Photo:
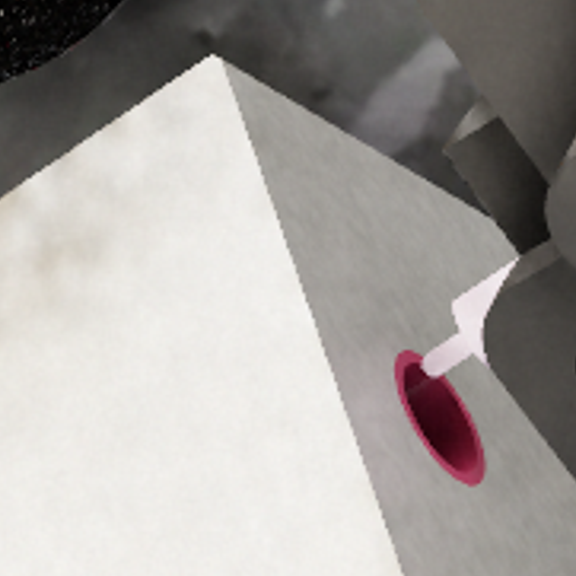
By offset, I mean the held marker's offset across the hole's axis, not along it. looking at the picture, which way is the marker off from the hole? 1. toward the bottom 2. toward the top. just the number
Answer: 2

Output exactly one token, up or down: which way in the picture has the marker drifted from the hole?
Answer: up

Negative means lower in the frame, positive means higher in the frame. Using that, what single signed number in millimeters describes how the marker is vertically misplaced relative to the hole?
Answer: +4.5 mm
